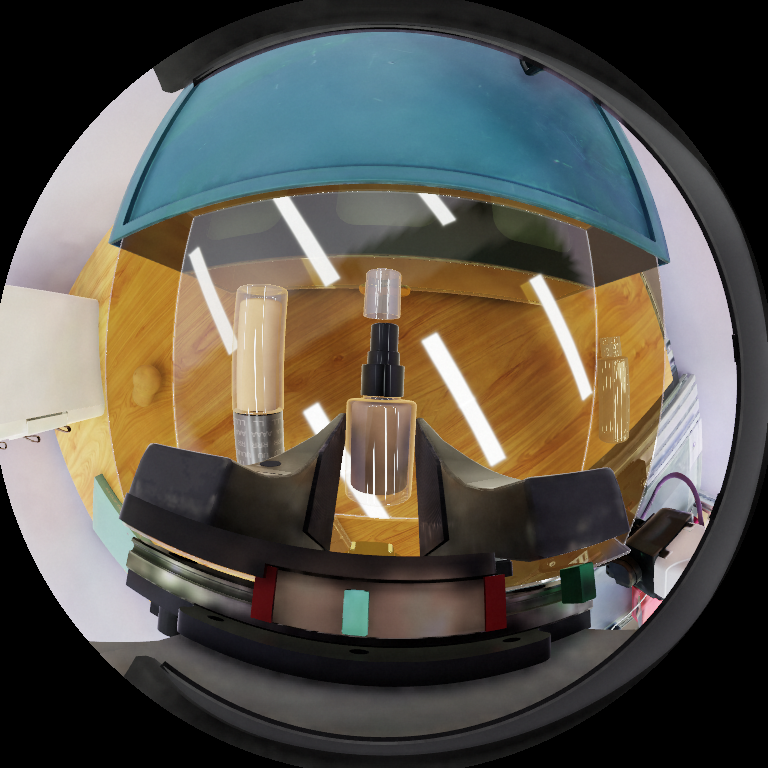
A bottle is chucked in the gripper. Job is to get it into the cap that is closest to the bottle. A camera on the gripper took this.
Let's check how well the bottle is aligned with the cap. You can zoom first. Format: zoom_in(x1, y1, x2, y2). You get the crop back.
zoom_in(290, 280, 460, 450)
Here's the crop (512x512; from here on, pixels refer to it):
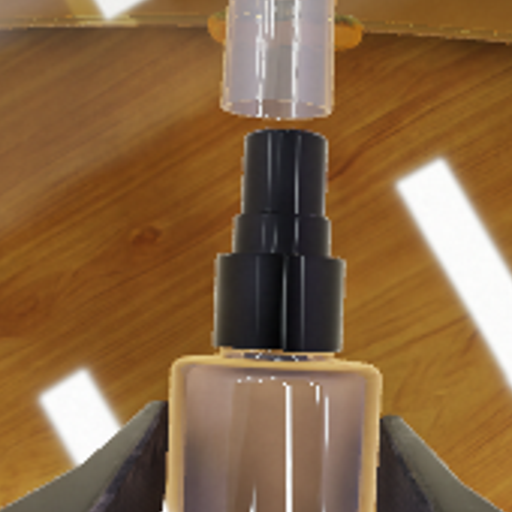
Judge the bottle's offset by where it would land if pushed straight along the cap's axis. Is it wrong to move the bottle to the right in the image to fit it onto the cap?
Yes
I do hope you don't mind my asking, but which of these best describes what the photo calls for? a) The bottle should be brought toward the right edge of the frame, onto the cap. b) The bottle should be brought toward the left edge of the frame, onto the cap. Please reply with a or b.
b
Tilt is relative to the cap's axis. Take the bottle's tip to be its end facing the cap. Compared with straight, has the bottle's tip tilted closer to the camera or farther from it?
Farther from the camera.
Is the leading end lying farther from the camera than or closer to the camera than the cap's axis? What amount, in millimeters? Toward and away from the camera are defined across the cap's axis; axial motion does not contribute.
Hard to tell from this view: somewhere between 7.0 mm closer and 6.0 mm farther. A closer look or another angle would help.
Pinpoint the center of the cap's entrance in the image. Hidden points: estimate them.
[276, 109]
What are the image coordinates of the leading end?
[286, 136]
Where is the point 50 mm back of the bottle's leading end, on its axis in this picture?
[274, 419]
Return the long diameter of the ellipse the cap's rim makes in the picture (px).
101 px
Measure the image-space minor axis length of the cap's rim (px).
17 px
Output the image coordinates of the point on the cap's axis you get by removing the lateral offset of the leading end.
[275, 134]
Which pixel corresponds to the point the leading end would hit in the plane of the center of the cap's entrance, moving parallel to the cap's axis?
[287, 112]
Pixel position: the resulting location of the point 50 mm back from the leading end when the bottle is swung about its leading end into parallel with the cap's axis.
[274, 416]
